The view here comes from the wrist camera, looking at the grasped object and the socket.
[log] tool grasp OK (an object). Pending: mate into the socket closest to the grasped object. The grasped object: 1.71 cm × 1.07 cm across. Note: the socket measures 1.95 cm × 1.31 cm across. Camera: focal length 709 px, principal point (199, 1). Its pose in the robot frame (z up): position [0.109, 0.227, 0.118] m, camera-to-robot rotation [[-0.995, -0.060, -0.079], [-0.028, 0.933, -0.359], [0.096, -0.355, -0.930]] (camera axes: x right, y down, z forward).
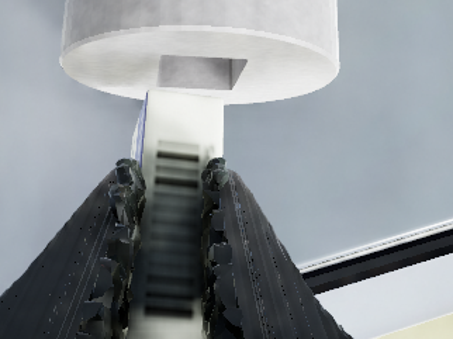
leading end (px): (175, 117)
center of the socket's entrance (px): (199, 74)
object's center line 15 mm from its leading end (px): (169, 219)
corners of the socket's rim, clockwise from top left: (160, 54), (249, 59), (231, 90), (156, 86)
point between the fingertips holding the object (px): (175, 199)
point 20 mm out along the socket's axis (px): (195, 204)
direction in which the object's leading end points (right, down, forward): [0.04, -0.83, 0.55]
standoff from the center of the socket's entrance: 8 mm
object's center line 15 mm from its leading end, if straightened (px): (171, 224)
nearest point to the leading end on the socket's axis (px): (197, 126)
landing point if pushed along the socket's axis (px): (178, 61)
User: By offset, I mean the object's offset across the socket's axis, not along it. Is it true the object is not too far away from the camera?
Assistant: Yes
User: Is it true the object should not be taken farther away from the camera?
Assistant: No
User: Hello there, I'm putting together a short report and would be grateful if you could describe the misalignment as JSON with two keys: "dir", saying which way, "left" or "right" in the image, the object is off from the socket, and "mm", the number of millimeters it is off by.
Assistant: {"dir": "left", "mm": 3}
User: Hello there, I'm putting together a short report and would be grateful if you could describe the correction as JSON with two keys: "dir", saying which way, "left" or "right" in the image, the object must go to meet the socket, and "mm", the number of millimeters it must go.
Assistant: {"dir": "right", "mm": 3}
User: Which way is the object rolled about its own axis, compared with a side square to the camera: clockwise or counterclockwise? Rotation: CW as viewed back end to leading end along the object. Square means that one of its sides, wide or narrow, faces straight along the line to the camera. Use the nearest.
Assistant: clockwise
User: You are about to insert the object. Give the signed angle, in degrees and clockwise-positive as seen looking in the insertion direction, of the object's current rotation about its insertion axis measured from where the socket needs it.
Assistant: +6°
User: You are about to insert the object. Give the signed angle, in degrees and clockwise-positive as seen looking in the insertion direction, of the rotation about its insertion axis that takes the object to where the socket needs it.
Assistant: -6°
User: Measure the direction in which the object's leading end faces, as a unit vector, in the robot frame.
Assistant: [-0.03, -0.98, -0.22]
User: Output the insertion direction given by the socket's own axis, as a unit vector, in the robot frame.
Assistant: [0.00, -1.00, 0.00]
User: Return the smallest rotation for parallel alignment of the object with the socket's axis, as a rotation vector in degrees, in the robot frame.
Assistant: [-13, 0, 2]
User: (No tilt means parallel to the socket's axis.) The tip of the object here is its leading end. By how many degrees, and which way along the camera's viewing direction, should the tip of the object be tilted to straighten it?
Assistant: 13° toward the camera
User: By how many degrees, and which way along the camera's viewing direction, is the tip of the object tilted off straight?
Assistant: 13° away from the camera
